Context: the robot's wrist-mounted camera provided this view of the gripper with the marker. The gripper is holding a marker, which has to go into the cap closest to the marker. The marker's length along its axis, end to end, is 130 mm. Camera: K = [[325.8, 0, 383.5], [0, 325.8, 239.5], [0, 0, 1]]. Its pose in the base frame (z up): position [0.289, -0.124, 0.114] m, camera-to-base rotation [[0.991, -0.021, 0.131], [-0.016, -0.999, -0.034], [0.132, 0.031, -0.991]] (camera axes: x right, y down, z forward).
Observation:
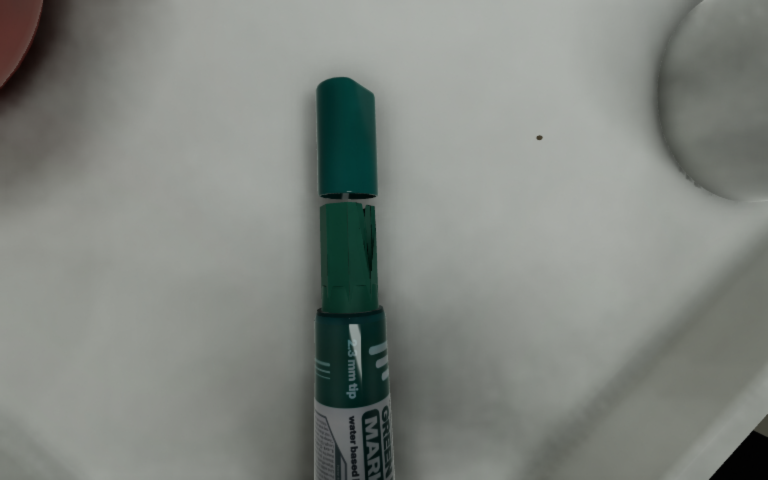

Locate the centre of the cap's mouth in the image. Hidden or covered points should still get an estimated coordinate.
(348, 196)
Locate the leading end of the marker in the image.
(347, 206)
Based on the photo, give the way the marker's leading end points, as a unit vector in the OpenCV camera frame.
[-0.03, -1.00, 0.06]
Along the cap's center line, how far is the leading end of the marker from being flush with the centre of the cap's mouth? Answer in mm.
3 mm
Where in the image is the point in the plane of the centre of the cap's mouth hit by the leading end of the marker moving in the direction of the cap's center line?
(347, 194)
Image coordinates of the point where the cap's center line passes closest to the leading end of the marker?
(348, 207)
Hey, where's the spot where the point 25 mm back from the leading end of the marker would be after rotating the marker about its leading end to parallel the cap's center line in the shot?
(349, 294)
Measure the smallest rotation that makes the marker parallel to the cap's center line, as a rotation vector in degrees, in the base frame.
[5, 0, 0]
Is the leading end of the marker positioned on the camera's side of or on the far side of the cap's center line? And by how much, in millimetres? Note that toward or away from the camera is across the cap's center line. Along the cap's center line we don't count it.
Hard to tell from this view: somewhere between 11 mm to the camera's side and 2 mm to the far side. A closer look or another angle would help.
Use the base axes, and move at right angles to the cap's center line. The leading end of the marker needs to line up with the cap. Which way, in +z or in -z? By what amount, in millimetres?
Can't tell exactly from this view: somewhere between 12 mm -z and 0 mm. A closer look or another angle would help.
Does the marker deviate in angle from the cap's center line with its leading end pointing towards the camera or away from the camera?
Away
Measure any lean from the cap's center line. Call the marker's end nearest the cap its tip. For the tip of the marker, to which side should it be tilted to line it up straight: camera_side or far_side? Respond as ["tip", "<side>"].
["tip", "camera_side"]
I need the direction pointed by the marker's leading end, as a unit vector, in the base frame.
[0.00, 1.00, -0.09]
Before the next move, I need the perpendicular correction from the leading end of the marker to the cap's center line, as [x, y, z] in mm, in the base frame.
[0.3, 0.0, -4.7]
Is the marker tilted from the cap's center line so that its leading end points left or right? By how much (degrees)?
0 degrees
